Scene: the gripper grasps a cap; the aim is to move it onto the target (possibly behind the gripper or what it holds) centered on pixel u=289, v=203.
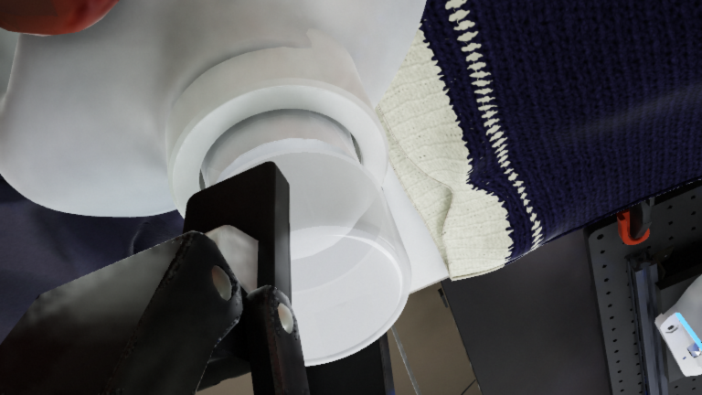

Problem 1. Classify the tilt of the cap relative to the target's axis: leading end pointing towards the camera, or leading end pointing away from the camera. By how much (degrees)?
3° away
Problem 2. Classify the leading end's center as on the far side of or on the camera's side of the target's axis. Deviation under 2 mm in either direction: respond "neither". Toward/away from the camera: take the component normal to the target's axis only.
neither
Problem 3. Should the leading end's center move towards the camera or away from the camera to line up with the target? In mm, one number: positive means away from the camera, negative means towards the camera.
-0.3
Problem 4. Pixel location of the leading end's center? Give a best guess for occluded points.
(295,226)
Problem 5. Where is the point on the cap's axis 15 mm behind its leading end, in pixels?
(306,267)
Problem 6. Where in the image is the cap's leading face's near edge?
(275,149)
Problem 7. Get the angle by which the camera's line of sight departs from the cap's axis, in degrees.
40
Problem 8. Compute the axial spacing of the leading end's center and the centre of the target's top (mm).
8.3
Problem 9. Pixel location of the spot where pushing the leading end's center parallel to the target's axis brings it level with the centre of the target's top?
(289,204)
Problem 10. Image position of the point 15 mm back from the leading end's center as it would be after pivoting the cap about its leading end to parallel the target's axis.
(306,270)
